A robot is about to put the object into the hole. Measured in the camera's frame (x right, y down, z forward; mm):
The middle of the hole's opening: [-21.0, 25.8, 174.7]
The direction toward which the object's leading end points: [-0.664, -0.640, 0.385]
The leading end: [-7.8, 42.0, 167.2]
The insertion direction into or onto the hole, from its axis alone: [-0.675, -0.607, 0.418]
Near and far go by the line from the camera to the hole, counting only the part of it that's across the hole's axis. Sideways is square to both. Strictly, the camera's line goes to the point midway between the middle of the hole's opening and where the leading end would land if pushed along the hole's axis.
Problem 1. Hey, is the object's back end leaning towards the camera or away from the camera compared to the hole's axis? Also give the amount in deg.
Away, 2°
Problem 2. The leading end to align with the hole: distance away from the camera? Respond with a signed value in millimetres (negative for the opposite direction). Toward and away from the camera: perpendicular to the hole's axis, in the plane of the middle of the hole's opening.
-2.5
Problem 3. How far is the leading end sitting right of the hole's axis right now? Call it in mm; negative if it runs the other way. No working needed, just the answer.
-2.8
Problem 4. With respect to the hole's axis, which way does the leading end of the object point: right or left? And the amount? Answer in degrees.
Right, 1°
